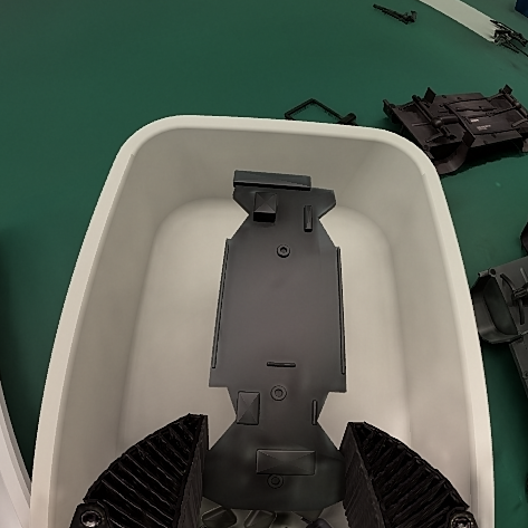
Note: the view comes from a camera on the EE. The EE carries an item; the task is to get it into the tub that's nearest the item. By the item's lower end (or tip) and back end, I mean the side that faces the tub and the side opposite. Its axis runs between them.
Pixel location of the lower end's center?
[280, 324]
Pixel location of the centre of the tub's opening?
[272, 350]
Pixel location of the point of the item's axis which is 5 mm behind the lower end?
[281, 320]
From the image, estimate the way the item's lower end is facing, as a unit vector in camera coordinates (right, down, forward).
[-0.09, 0.58, 0.81]
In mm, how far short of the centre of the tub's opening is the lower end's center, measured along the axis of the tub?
Can't tell exactly from nearly end-on: about 8 to 23 mm. A look from the side would help.
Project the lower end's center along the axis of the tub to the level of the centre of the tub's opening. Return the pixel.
[278, 333]
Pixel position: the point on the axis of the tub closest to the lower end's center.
[274, 342]
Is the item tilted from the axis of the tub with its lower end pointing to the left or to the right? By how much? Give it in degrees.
left, 1 degree
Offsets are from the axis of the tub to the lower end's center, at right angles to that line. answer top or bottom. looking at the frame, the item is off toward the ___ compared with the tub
top
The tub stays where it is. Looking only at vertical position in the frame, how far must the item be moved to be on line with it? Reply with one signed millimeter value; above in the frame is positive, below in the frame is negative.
-7.0 mm
